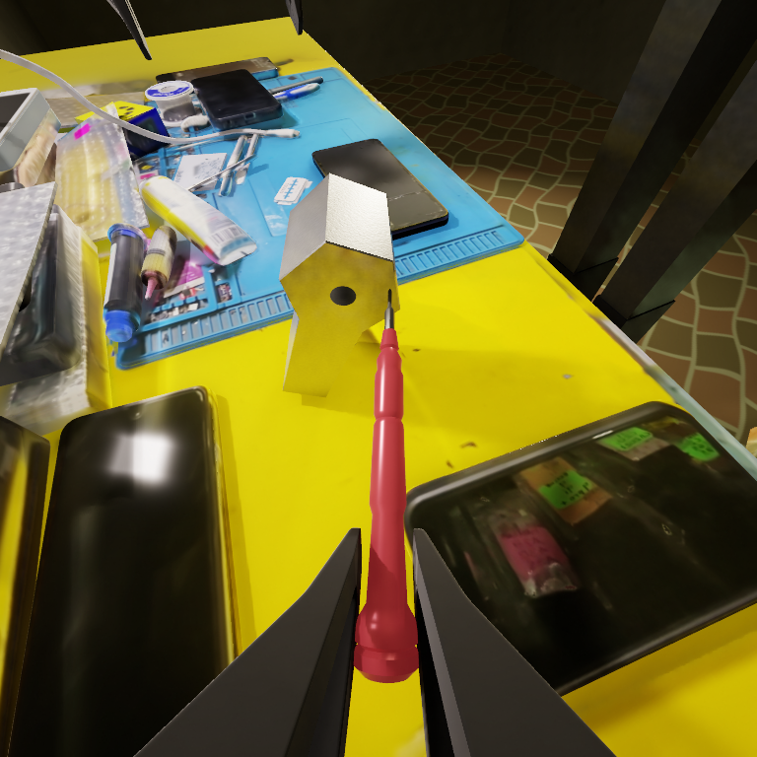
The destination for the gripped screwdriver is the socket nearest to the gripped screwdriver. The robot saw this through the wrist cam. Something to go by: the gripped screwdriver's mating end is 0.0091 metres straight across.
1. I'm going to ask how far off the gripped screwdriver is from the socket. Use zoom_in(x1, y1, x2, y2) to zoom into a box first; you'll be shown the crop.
zoom_in(290, 220, 480, 410)
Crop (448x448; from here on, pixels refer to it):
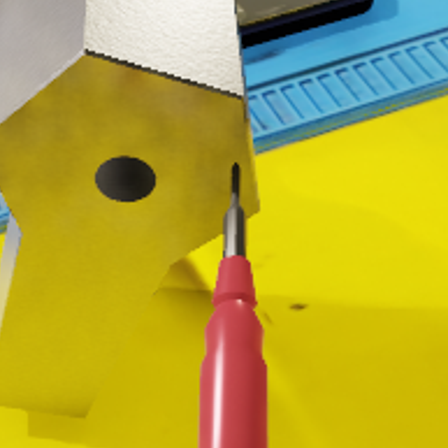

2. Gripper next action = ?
Tilt the gripped screwdriver's back end 4 degrees to the right and 9 degrees nearer to the camera, pivoting on its leading end. Shift the gripped screwdriver 18.8 mm to the left and 4.8 mm further from the camera. Then push it straight in.

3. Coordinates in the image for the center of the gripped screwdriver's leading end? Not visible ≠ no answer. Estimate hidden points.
(236, 161)

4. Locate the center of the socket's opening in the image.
(125, 180)

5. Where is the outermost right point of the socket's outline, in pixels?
(156, 179)

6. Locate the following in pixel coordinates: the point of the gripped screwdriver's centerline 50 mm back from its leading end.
(233, 445)

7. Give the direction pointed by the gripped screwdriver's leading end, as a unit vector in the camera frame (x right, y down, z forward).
[0.02, -0.91, 0.41]

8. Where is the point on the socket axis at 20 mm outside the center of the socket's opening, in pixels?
(124, 268)

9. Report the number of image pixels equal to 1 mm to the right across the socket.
5.8

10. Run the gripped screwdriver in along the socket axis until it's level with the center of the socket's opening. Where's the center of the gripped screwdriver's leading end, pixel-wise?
(235, 155)

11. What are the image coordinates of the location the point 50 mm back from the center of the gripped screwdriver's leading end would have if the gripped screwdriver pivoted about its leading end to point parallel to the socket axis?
(260, 420)
